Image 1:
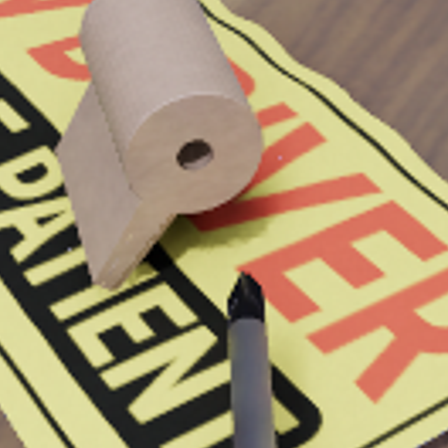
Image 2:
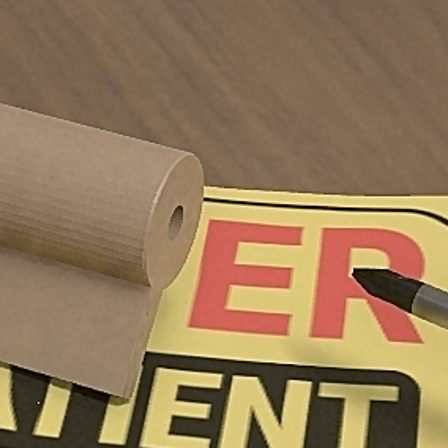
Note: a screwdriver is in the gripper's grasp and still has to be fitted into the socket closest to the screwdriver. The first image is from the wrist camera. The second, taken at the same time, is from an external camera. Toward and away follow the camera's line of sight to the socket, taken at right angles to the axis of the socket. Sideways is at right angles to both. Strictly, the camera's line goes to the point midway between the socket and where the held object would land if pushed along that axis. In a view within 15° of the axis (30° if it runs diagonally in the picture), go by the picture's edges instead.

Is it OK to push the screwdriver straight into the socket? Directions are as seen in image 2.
Not yet. Tilt the screwdriver's tail end 7° up in the image and 11° farther from the camera, pivoting on its leading end. Then push it straight in.
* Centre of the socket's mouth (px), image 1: (194, 155)
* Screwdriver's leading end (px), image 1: (244, 274)
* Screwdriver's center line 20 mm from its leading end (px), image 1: (248, 359)
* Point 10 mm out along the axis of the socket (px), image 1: (208, 187)
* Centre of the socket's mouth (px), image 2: (175, 223)
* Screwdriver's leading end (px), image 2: (353, 271)
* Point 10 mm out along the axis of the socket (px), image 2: (226, 236)
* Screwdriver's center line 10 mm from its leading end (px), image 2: (401, 291)
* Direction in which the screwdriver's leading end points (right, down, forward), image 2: [-0.82, -0.35, 0.45]
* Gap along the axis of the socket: 35 mm
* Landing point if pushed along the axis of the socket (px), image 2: (175, 223)
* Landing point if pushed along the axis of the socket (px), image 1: (193, 155)
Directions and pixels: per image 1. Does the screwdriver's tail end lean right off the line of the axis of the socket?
No
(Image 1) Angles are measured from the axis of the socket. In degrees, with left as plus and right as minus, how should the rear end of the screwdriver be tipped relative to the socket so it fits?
-12°
